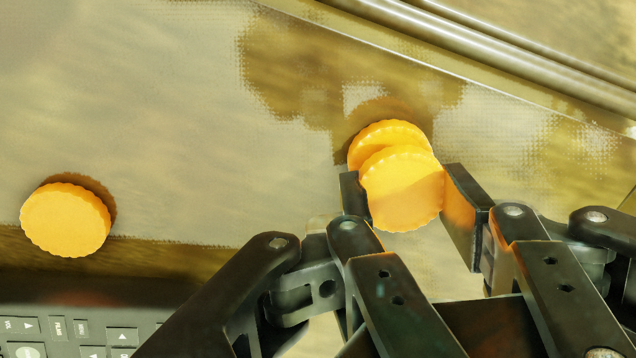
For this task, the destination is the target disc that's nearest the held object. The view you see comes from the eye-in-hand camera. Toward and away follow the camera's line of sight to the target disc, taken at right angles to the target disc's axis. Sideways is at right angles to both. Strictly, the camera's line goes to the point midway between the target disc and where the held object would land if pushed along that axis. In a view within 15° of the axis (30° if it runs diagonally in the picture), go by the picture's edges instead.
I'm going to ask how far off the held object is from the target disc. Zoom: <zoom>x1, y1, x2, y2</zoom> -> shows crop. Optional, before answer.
<zoom>310, 120, 460, 270</zoom>
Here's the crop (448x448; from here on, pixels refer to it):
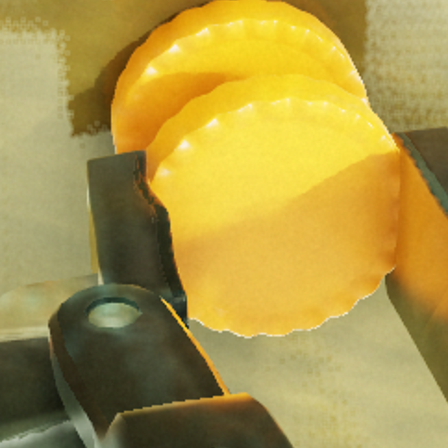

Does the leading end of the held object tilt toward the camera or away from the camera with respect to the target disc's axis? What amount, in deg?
away, 1°

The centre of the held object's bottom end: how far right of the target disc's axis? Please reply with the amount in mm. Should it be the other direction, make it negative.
0.2

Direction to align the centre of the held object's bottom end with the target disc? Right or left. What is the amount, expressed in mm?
left, 0.2 mm

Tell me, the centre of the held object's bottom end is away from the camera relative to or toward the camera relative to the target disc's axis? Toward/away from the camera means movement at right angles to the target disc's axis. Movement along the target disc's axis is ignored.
away
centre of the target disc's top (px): (243, 137)
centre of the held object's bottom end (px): (264, 193)
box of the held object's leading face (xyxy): [131, 72, 398, 304]
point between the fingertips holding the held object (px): (266, 217)
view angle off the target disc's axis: 31°
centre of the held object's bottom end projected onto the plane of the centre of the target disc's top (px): (248, 147)
